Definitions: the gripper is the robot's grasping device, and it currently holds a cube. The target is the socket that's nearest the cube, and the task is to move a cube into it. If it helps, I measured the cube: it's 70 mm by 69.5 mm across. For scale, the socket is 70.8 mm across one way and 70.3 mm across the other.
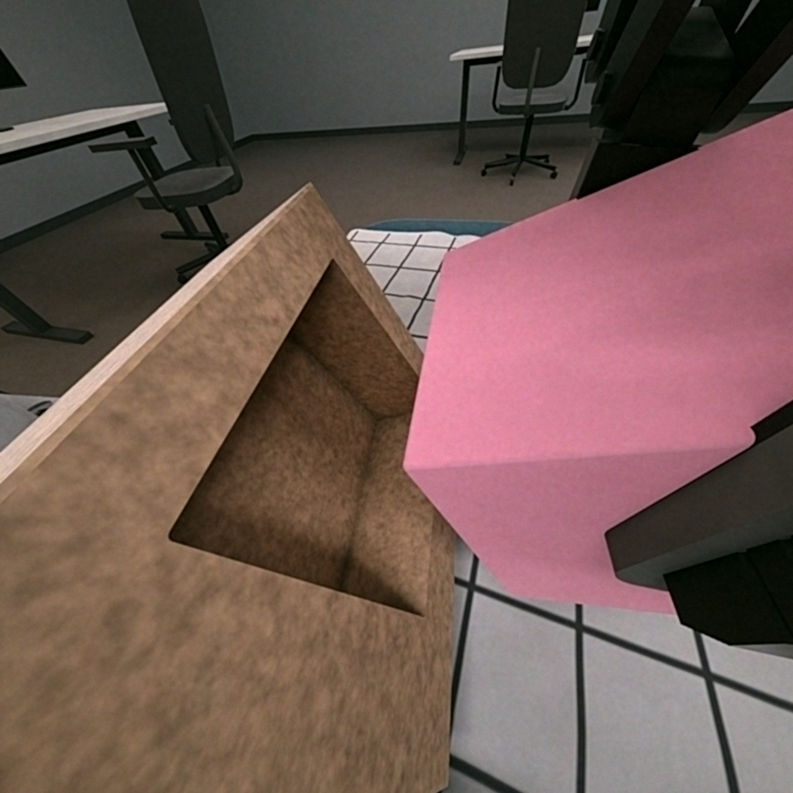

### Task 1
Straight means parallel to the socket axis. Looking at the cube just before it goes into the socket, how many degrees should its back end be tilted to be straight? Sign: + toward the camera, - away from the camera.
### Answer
+3°
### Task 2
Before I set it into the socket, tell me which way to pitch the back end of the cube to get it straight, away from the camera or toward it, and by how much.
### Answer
Toward the camera by 3°
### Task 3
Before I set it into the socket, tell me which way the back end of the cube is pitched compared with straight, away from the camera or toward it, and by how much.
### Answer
Away from the camera by 3°
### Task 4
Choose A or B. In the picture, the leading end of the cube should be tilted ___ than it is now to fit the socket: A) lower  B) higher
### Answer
A
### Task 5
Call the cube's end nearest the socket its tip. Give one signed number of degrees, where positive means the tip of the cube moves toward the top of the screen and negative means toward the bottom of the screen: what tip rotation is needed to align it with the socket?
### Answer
-2
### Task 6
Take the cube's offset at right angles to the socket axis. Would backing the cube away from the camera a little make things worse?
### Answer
Yes
